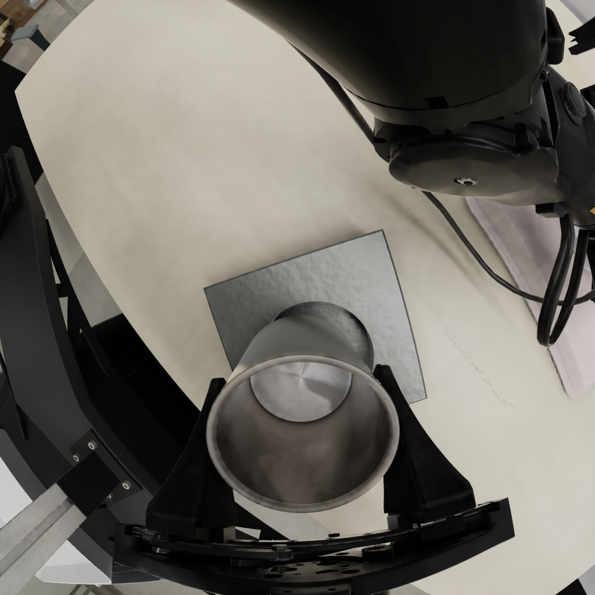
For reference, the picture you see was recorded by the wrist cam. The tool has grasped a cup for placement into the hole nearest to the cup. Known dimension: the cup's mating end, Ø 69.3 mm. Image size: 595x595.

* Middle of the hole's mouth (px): (315, 359)
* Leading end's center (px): (300, 372)
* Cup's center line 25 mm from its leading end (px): (301, 388)
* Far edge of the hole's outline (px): (304, 409)
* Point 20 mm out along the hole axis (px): (314, 369)
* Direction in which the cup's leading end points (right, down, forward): [0.00, -0.10, 1.00]
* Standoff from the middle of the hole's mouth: 4.6 mm
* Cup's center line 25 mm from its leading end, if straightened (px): (296, 388)
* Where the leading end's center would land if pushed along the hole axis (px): (301, 369)
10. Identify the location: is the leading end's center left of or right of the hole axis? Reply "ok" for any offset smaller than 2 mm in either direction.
Left
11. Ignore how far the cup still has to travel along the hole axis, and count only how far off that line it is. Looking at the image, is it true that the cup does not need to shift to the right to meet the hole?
No
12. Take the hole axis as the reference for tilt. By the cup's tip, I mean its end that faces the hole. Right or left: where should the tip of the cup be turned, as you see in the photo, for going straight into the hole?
right
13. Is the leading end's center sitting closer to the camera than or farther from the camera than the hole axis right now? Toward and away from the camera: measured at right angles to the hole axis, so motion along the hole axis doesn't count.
Farther
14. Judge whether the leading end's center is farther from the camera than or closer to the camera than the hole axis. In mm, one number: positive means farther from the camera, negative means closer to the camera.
8.5
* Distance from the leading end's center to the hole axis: 11.2 mm
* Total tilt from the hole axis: 6 degrees
